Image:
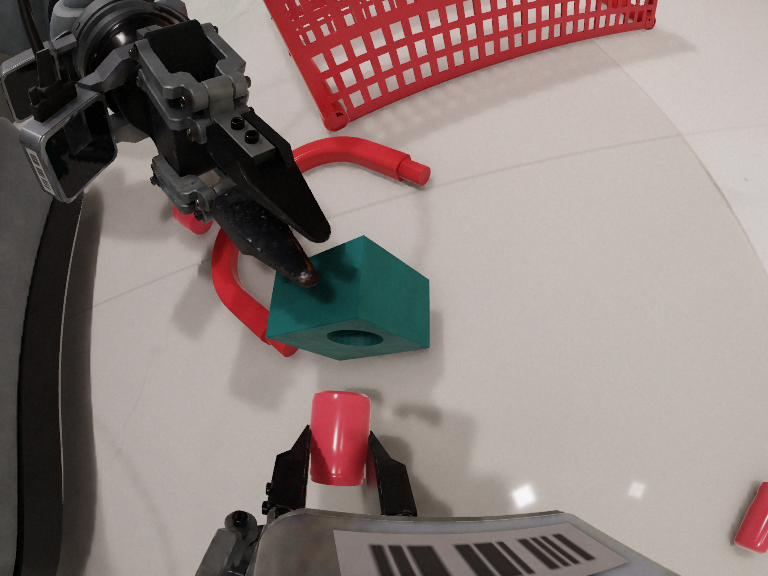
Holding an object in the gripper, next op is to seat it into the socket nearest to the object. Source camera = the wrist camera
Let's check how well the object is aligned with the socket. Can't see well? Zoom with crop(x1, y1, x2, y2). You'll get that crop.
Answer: crop(190, 250, 460, 520)
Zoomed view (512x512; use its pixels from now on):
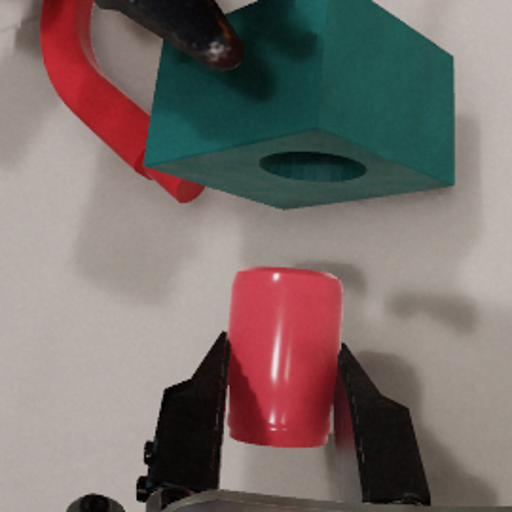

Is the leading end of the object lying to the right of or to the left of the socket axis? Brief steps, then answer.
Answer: Leading end at [288, 271], socket at [312, 167]
Gap along the axis ≈ 28.5 mm
Pushed straight in, it lands at [296, 160]
Its miss has a component of 16.5 px left
Scale that way ≈ 3.84 px/mm
Offset = 16.5 / 3.84 = 4.3 mm
Answer: Left

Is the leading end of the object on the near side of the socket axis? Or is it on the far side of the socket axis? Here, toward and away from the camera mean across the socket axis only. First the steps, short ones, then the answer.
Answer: Leading end at [288, 271], socket at [312, 167]
Gap along the axis ≈ 28.5 mm
Pushed straight in, it lands at [296, 160]
Its miss has a component of 5.8 px to the near side
Scale that way ≈ 1.05 px/mm
Offset = 5.8 / 1.05 = 5.5 mm
Answer: Near side

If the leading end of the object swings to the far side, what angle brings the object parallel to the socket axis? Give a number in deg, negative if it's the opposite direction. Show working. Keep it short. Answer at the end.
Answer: If it were straight, the object would be seen about 83° from end-on
It's seen about 86° from end-on
Its tail end leans 86 - 83 = 3° to the far side, so its leading end points to the near side
Answer: 3
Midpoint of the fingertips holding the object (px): [282, 343]
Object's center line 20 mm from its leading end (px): [283, 351]
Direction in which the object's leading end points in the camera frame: [0.05, -0.93, 0.36]
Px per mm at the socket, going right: 3.8
